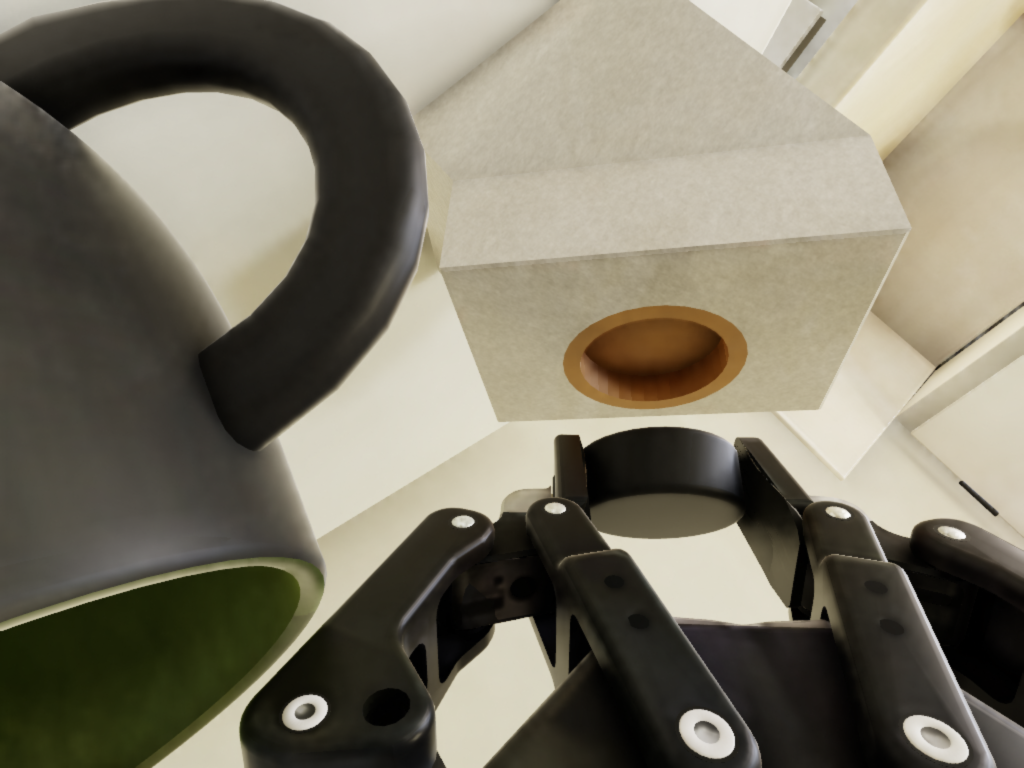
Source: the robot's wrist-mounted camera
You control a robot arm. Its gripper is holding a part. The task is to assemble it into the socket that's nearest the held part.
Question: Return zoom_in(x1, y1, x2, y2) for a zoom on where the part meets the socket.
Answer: zoom_in(570, 270, 860, 560)
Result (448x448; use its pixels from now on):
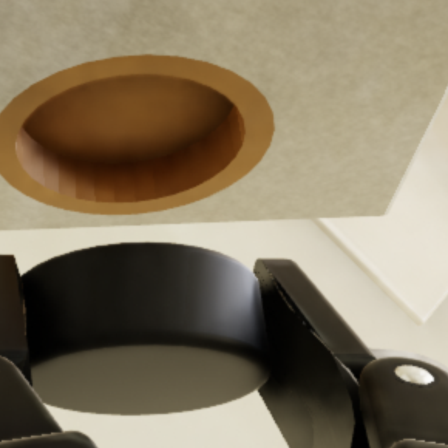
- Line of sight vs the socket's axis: 55 degrees
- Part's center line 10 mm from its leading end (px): [135, 343]
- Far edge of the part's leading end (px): [134, 331]
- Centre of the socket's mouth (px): [127, 144]
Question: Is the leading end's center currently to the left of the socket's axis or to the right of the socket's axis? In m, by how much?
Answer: 0.0018 m left
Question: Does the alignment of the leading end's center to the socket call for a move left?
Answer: No
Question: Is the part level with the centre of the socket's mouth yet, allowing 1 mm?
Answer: No
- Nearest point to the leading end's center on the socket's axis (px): [141, 289]
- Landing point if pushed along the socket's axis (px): [118, 144]
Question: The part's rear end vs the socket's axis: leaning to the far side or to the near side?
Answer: Far side
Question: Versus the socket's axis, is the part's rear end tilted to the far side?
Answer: Yes
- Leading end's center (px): [130, 289]
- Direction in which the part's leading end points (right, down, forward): [0.04, -0.87, 0.49]
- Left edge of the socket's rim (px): [16, 155]
